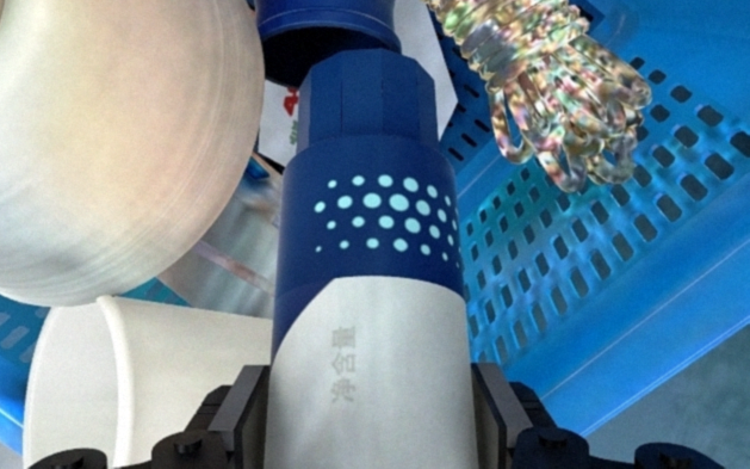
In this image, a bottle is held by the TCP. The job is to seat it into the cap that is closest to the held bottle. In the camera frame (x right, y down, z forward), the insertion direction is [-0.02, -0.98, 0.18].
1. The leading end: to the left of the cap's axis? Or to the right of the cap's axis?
Right
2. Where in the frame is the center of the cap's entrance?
(324, 61)
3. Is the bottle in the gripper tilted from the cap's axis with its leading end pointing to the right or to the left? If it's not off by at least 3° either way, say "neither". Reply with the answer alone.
neither
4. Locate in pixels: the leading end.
(367, 95)
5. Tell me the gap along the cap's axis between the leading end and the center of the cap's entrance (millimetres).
11 mm
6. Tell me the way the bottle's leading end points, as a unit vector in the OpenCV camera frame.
[-0.01, -0.90, 0.44]
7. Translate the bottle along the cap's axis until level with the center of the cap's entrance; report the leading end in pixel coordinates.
(367, 60)
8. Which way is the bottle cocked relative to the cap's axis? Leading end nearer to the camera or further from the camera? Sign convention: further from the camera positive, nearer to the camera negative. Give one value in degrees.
+15
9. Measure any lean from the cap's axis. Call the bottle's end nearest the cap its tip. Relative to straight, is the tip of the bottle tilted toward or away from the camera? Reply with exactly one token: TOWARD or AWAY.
AWAY
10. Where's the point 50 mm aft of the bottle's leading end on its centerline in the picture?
(369, 243)
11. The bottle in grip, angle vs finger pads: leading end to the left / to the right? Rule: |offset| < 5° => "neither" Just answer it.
neither
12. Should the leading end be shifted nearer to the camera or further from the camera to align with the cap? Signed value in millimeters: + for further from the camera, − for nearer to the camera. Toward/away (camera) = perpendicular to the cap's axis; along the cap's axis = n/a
+1
